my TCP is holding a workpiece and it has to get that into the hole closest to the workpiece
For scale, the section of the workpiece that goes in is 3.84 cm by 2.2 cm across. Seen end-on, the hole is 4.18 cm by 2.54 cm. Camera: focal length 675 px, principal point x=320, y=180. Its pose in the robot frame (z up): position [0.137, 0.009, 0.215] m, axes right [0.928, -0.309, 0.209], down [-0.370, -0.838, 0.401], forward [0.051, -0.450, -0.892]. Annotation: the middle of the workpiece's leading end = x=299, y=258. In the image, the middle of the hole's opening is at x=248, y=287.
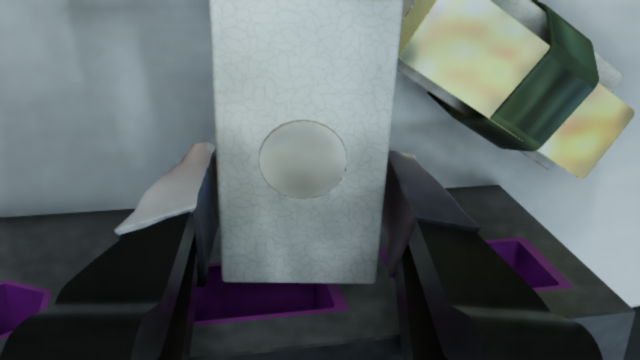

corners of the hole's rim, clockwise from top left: x=168, y=269, x=315, y=257, x=335, y=307, x=169, y=324
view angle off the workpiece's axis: 53°
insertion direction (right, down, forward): [-0.03, 0.91, 0.41]
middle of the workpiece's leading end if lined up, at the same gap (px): x=248, y=257
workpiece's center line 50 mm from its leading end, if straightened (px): x=301, y=71
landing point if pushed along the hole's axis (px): x=298, y=288

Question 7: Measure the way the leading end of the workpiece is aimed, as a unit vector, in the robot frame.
[-0.33, -0.94, -0.11]

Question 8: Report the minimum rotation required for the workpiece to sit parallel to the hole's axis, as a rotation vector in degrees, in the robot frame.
[-6, 2, -1]

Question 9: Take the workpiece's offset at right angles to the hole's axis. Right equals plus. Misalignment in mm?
13 mm

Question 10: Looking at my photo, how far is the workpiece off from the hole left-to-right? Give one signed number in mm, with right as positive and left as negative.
+13 mm

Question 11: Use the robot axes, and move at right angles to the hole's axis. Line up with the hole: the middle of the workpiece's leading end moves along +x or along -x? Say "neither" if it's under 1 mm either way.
-x

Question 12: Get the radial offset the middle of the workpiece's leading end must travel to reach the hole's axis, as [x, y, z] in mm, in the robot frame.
[-12.3, 4.5, -2.6]

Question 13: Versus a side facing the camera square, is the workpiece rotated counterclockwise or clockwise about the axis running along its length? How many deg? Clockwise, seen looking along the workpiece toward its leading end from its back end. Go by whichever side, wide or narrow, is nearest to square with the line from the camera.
counterclockwise, 1°

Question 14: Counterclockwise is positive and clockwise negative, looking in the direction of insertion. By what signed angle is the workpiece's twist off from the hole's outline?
-10°

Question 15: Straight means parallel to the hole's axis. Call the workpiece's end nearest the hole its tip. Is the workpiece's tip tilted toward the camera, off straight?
No.

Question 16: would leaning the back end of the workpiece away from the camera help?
yes

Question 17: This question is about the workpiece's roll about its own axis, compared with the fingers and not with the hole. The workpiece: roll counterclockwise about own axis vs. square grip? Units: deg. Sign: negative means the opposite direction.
-1

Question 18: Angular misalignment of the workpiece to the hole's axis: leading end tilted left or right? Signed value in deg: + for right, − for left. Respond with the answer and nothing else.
0
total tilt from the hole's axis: 6°
